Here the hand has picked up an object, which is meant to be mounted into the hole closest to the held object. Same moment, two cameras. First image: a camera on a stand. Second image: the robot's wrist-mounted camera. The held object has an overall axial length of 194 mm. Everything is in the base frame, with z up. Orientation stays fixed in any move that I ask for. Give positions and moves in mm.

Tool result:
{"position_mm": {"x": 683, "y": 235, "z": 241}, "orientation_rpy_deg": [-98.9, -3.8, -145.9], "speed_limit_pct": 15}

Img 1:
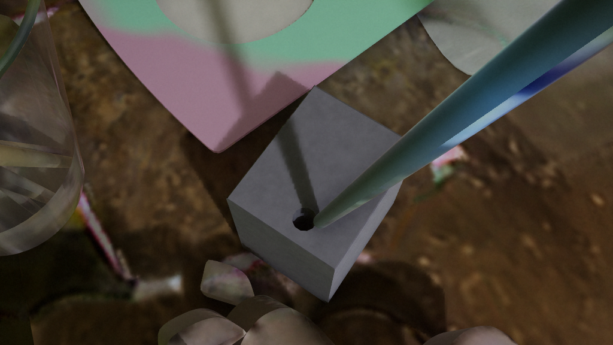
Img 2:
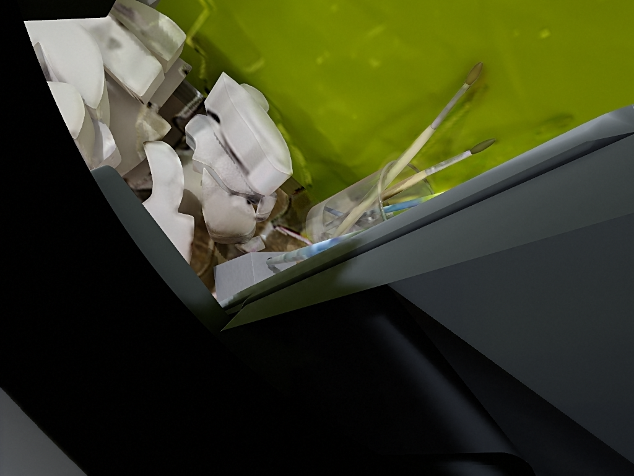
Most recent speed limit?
15%
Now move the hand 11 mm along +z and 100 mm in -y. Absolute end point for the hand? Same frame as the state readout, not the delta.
{"x": 683, "y": 135, "z": 252}
